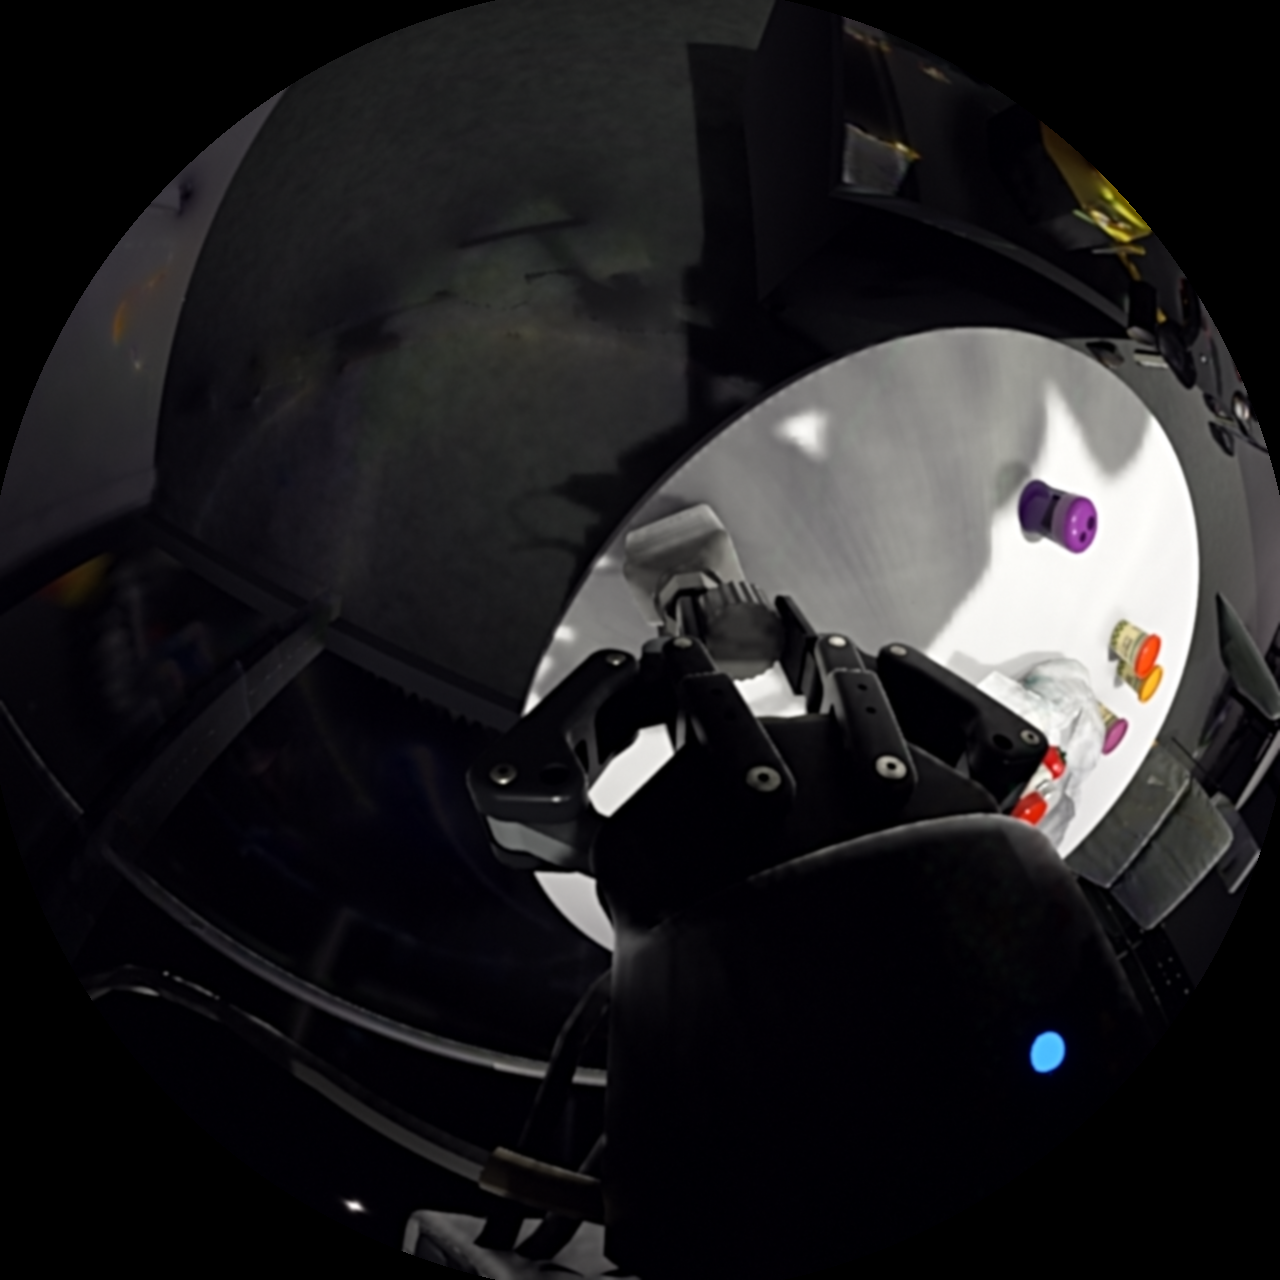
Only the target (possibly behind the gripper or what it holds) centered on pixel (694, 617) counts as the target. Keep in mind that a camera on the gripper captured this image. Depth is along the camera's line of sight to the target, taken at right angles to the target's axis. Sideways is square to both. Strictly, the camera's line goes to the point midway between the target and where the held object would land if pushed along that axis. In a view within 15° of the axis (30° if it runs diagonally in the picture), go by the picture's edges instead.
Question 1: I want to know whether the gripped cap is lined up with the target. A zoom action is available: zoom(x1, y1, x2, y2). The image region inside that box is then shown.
zoom(630, 490, 850, 710)
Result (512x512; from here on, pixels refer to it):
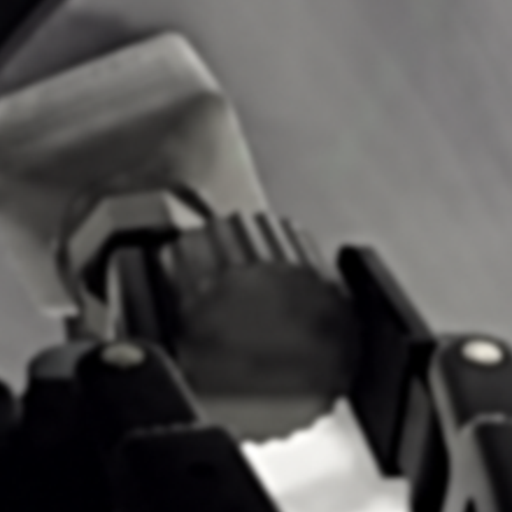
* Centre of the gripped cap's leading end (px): (240, 304)
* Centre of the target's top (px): (150, 296)
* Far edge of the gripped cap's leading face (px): (264, 385)
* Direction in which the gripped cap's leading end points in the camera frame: [0.01, -0.47, 0.88]
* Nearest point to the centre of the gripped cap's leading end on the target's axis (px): (156, 319)
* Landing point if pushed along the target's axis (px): (230, 281)

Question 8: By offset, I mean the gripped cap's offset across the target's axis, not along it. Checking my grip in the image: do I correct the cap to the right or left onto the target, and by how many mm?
Left, 13.8 mm

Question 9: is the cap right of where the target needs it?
yes

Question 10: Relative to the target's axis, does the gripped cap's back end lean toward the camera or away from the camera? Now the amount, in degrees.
0.5 degrees away
